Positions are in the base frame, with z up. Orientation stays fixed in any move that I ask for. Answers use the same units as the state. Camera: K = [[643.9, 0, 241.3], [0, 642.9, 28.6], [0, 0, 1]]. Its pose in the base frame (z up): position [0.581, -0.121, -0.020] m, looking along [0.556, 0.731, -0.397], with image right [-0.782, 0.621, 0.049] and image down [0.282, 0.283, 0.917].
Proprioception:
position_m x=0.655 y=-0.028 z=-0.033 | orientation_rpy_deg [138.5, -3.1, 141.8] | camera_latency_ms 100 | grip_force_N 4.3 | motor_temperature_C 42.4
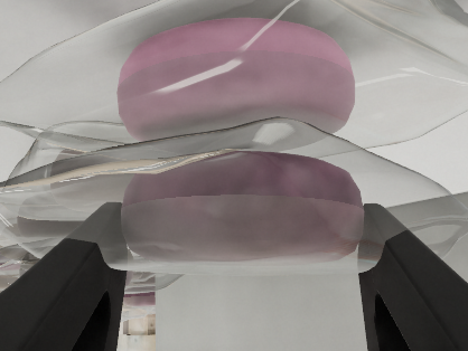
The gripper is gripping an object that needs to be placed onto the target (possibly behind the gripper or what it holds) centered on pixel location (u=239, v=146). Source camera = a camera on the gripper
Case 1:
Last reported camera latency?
100 ms
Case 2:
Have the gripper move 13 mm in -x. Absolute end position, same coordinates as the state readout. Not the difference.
x=0.642 y=-0.028 z=-0.033
